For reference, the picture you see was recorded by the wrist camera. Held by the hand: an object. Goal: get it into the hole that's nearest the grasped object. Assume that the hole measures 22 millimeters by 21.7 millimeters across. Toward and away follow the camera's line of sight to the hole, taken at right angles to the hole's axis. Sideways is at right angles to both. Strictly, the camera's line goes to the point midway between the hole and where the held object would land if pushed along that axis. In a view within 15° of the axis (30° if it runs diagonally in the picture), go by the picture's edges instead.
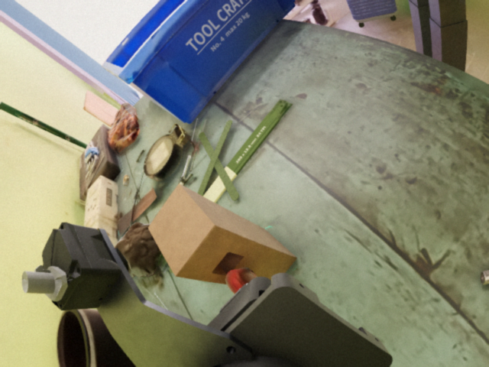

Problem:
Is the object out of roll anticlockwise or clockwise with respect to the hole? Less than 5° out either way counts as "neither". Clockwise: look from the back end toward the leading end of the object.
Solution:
Anticlockwise

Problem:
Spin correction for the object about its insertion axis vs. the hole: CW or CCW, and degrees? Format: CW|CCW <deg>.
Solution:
CW 12

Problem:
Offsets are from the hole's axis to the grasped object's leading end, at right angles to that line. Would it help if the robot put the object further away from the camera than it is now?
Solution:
No
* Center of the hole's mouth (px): (228, 264)
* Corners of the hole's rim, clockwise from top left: (228, 251), (244, 256), (227, 276), (211, 272)
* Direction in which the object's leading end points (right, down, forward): [-0.63, -0.55, 0.55]
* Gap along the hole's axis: 4 mm
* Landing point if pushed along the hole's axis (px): (230, 268)
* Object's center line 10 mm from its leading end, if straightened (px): (240, 280)
